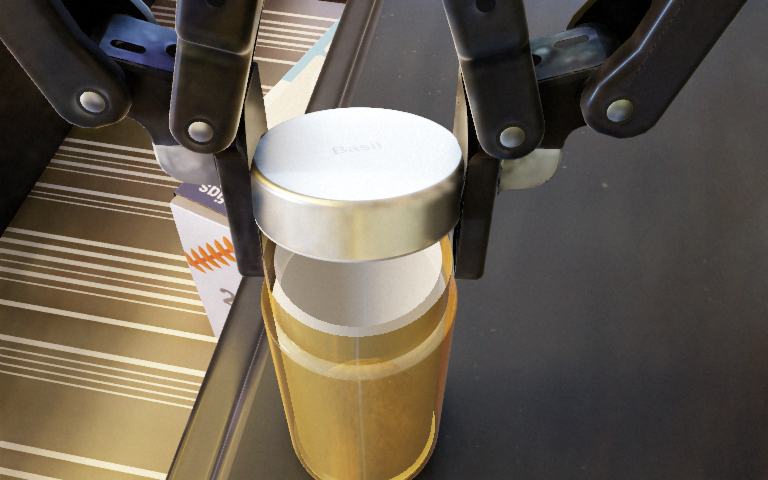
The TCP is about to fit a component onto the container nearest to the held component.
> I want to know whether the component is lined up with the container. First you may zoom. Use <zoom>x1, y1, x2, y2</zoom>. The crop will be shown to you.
<zoom>140, 30, 560, 450</zoom>
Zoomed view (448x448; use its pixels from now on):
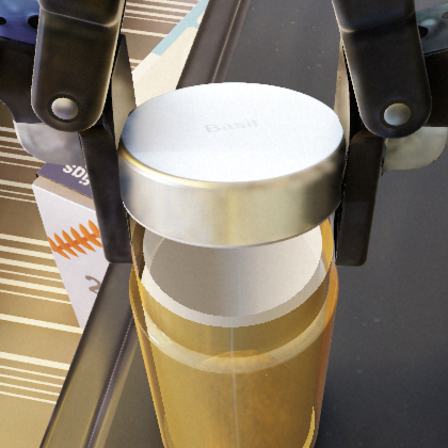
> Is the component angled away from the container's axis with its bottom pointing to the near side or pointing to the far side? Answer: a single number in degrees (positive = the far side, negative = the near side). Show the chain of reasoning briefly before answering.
Bottom at (232, 185)
10 mm back along its center line: (231, 141)
If it were straight, that would be at (231, 151)
The difference has a component of 12.1 px to the far side
At about 3.79 px/mm, that's 12.1 / 3.79 = 3.2 mm
Its back end leans asin(3.2 / 10) = 19° that way, so its bottom points to the near side
So: -19
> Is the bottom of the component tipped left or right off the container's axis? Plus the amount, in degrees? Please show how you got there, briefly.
Bottom at (232, 185)
10 mm back along its center line: (231, 141)
If it were straight, that would be at (231, 151)
The difference has a component of 0.8 px right
At about 5.22 px/mm, that's 0.8 / 5.22 = 0.2 mm
Its back end leans asin(0.2 / 10) = 1° that way, so its bottom points left
So: left, 1°
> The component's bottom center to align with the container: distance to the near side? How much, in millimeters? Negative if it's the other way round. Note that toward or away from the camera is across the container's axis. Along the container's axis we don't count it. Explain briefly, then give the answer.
Bottom at (232, 185), container at (233, 273)
Gap along the axis ≈ 14.1 mm
Pushed straight on, it lands at (234, 229)
Its miss has a component of 44.1 px to the far side
Scale that way ≈ 3.85 px/mm
Offset = 44.1 / 3.85 = 11.5 mm
So: 11.5
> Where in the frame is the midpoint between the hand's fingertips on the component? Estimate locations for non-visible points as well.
(235, 242)
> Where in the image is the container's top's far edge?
(231, 195)
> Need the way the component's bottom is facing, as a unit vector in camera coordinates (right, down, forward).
[0.00, 0.84, 0.55]
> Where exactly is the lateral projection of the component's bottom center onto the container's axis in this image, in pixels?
(232, 231)
